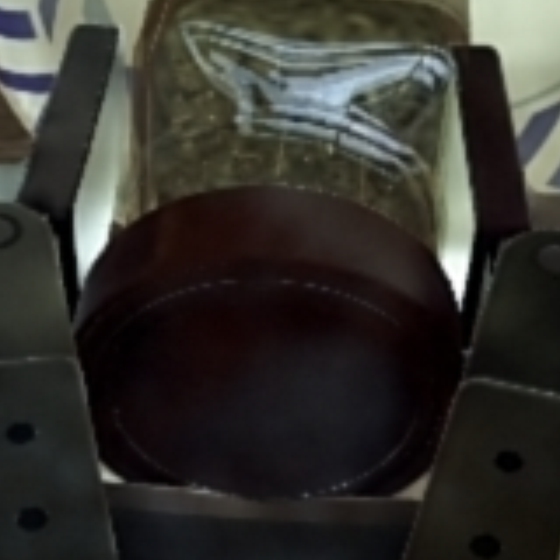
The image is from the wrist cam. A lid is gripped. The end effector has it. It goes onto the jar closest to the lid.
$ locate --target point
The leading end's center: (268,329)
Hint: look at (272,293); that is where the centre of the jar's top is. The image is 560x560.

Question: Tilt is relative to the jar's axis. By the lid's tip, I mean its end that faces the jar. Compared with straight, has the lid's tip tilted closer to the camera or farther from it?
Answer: Farther from the camera.
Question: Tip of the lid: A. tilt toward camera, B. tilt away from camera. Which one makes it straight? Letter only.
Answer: A
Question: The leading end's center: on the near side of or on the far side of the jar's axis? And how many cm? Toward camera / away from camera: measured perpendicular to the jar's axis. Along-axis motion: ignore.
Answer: 0.05 cm to the near side
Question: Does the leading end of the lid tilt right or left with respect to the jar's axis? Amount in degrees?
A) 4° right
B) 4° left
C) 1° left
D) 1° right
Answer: B
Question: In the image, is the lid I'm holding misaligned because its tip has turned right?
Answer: No
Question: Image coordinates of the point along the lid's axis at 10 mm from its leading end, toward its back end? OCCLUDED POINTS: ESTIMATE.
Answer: (264,392)
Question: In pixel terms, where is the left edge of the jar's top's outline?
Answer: (114,267)
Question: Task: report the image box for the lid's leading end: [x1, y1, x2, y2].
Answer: [80, 181, 459, 451]
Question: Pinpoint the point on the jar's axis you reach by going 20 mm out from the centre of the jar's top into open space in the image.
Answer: (250,425)
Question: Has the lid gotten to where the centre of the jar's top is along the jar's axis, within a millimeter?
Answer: No
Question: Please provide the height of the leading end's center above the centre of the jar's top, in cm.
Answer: 0.62
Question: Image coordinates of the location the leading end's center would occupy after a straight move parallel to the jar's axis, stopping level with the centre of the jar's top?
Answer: (274,291)
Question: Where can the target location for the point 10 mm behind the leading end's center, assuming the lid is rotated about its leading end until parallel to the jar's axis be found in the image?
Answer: (257,396)
